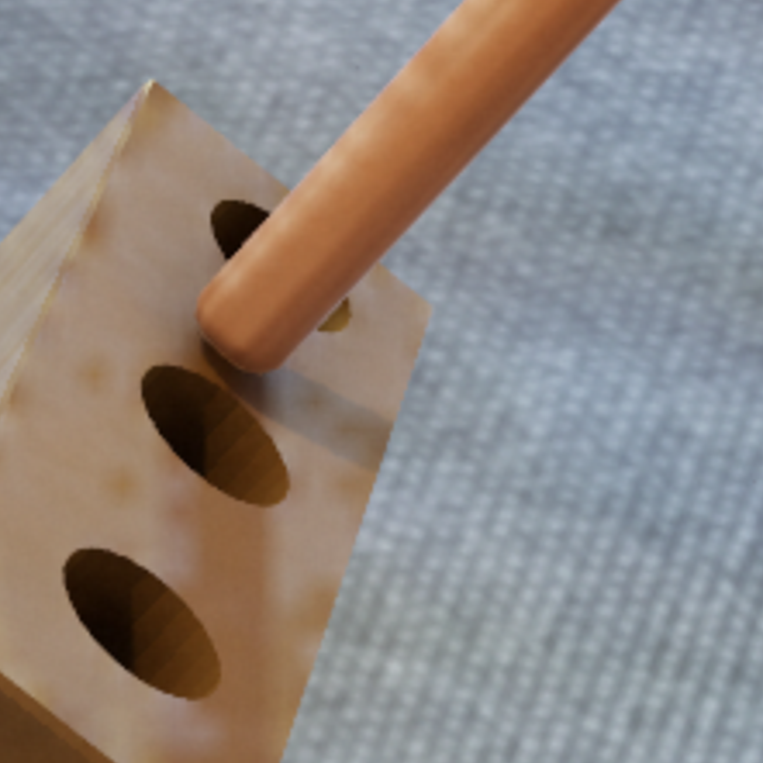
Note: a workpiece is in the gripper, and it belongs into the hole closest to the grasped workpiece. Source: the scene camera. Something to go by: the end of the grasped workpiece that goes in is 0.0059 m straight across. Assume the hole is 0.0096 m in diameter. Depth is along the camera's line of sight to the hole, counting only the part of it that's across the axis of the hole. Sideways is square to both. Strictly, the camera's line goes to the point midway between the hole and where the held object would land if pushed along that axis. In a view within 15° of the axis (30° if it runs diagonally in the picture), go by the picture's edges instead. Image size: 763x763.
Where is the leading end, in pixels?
(222, 349)

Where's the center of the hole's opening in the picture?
(215, 435)

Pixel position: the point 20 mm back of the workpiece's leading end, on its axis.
(481, 67)

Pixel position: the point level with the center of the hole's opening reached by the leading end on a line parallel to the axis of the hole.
(214, 358)

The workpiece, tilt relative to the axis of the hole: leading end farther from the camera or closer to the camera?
Closer

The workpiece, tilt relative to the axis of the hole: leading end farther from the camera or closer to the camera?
Closer

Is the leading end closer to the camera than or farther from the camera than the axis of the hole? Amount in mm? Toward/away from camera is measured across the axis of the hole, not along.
Farther, 7 mm

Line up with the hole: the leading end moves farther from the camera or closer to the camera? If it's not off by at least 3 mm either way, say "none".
Closer
